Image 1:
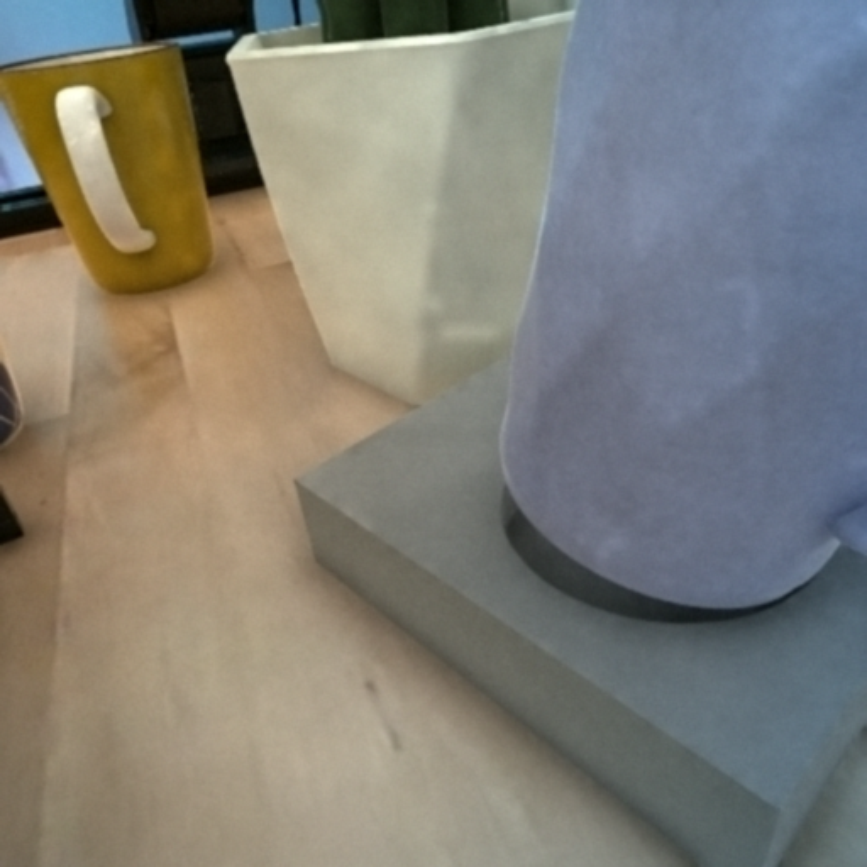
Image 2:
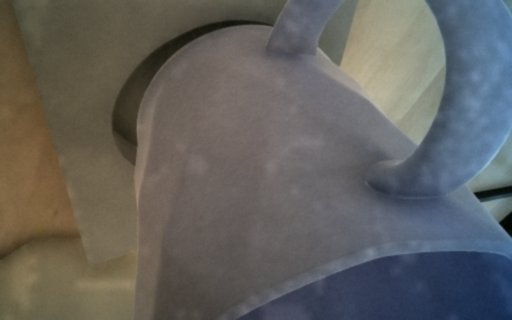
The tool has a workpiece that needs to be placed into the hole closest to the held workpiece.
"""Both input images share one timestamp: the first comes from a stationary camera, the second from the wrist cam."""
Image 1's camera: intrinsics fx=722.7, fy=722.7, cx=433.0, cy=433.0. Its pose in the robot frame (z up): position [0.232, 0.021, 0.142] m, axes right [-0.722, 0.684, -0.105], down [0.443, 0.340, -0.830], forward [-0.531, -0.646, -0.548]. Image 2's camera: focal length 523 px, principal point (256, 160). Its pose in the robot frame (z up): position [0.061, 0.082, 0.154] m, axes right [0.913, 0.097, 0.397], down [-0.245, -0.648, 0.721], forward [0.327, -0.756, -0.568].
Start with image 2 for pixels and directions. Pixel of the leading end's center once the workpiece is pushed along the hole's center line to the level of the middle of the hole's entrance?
(231, 100)
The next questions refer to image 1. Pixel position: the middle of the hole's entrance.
(656, 503)
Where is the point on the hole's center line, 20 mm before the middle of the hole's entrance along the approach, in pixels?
(661, 431)
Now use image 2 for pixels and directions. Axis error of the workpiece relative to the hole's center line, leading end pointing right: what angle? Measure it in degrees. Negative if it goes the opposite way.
4
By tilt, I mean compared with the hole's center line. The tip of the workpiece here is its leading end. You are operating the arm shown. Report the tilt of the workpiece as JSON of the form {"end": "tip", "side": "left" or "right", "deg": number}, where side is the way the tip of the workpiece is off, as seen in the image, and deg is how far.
{"end": "tip", "side": "right", "deg": 4}
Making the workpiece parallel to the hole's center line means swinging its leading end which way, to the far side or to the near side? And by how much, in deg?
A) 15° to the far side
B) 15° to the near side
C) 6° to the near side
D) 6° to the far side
B
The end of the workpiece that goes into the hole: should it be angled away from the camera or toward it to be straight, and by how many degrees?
Toward the camera, 15°
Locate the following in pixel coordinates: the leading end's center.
(241, 119)
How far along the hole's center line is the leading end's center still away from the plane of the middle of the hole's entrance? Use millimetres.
9.6 mm
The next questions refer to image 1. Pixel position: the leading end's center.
(653, 486)
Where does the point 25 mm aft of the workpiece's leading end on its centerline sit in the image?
(696, 391)
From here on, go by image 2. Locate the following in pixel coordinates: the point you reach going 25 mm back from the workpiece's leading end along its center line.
(260, 163)
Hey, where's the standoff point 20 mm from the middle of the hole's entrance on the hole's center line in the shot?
(236, 149)
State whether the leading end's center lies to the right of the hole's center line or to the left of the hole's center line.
right
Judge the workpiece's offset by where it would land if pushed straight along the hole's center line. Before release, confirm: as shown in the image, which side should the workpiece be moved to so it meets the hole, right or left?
Left
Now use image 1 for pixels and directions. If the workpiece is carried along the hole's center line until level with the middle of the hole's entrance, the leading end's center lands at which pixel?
(650, 520)
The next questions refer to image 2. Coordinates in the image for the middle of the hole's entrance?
(215, 108)
